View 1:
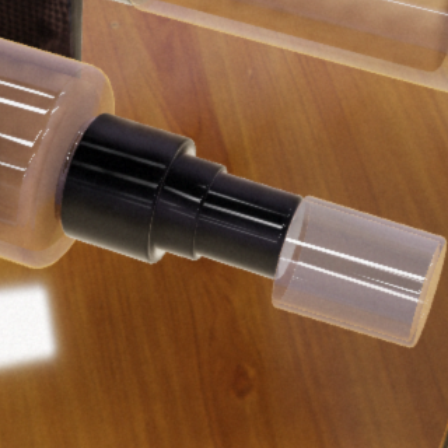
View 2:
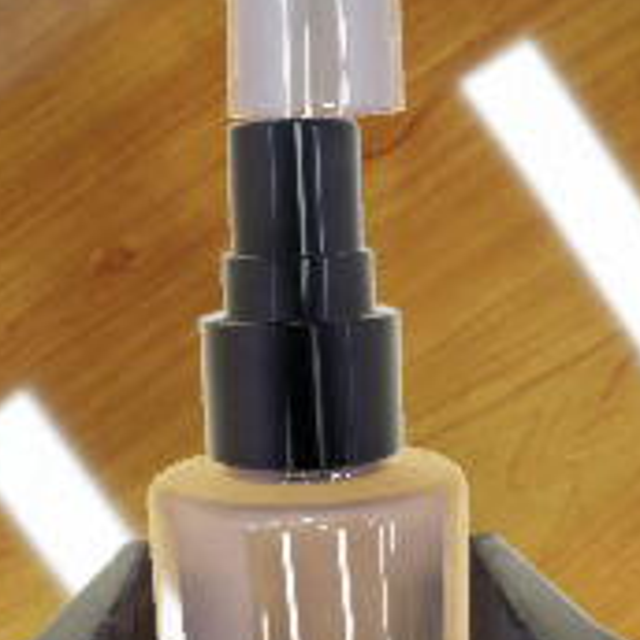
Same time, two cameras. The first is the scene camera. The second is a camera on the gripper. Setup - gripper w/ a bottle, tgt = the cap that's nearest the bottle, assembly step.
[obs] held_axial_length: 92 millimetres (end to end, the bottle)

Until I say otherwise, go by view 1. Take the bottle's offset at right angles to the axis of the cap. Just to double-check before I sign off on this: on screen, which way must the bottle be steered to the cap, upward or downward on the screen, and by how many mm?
Downward, 2 mm
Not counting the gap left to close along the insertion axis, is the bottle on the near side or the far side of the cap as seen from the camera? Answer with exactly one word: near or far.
far
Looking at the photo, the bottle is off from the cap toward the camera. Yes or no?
No
